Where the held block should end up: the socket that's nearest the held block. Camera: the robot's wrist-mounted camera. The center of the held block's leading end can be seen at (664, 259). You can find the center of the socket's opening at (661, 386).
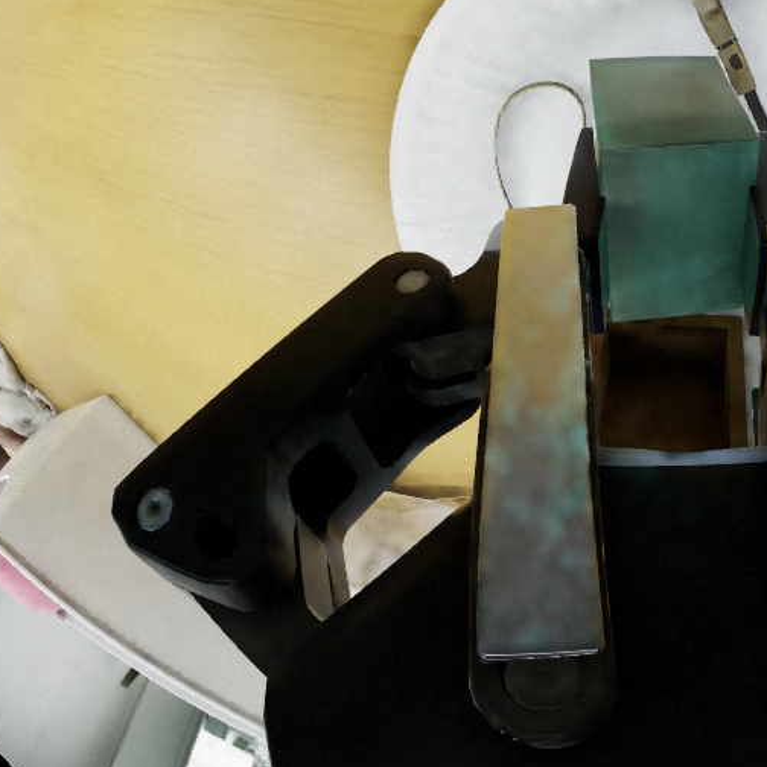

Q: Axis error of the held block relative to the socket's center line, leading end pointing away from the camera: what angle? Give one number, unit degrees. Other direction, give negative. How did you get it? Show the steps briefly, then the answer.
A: If it were straight, the held block would be seen about 53° from end-on
It's seen about 50° from end-on
Its rear end leans 53 - 50 = 3° nearer to the camera, so its leading end points further from the camera
=> +3
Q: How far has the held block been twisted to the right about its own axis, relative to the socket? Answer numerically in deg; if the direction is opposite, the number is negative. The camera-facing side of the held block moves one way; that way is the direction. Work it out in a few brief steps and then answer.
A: Across its leading end, its midline runs from (603, 264) to (724, 254)
Matched to the socket, that would run from (603, 256) to (726, 262)
So it's rolled about 12° to the right
=> +12
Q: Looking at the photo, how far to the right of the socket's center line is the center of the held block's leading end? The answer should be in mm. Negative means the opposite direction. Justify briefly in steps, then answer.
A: Leading end at (664, 259), socket at (661, 386)
Gap along the axis ≈ 16.5 mm
Pushed straight in, it lands at (664, 315)
Its miss has a component of 3.4 px to the right
Scale that way ≈ 4.53 px/mm
Offset = 3.4 / 4.53 = 0.8 mm
=> +0.8
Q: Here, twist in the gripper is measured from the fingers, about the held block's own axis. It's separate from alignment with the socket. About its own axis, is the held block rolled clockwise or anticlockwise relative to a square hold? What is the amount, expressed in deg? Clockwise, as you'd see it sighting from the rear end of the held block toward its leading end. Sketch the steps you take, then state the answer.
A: Across its leading end, its midline runs from (603, 264) to (724, 254)
Square in the fingers, that would run from (603, 259) to (726, 259)
So it's rolled about 8° anticlockwise
=> 8 degrees anticlockwise
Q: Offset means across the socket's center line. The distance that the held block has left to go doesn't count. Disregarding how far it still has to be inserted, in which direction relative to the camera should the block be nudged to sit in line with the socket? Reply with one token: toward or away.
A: toward
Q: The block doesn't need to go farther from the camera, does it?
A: No, it doesn't.
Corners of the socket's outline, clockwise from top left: (606, 321), (728, 327), (730, 462), (580, 453)
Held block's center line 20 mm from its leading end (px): (665, 184)
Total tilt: 3 degrees
